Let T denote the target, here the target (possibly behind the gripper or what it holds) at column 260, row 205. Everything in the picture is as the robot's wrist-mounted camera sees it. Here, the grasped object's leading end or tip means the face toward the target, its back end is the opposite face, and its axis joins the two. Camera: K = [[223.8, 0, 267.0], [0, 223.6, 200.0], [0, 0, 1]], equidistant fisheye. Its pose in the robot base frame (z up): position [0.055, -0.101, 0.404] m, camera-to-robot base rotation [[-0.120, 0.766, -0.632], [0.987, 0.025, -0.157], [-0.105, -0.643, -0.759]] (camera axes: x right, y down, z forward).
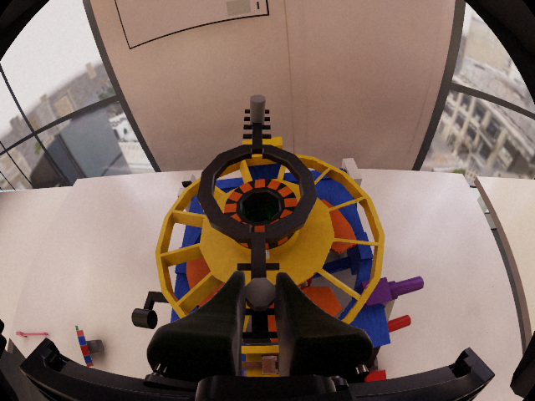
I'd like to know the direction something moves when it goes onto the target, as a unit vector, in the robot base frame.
[0.00, 0.00, -1.00]
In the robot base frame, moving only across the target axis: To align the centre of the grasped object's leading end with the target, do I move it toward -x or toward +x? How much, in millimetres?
0.2 mm -x
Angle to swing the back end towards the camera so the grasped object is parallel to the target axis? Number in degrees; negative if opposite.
-8
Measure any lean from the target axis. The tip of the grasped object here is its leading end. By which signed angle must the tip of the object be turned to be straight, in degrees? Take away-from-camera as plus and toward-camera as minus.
-8°
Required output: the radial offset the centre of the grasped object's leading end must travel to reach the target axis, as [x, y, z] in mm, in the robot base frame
[-0.2, -0.1, 0.0]
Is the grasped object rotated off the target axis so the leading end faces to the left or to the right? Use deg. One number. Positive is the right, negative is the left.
-8
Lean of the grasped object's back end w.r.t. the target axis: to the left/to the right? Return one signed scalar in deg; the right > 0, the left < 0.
8
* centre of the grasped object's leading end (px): (257, 190)
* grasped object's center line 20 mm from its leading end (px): (257, 173)
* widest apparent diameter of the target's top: 75 px
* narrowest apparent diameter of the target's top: 58 px
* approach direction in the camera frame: [0.10, 0.64, 0.76]
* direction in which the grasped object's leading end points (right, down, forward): [-0.06, 0.55, 0.83]
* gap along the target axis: 18.0 mm
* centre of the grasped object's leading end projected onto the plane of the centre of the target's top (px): (260, 205)
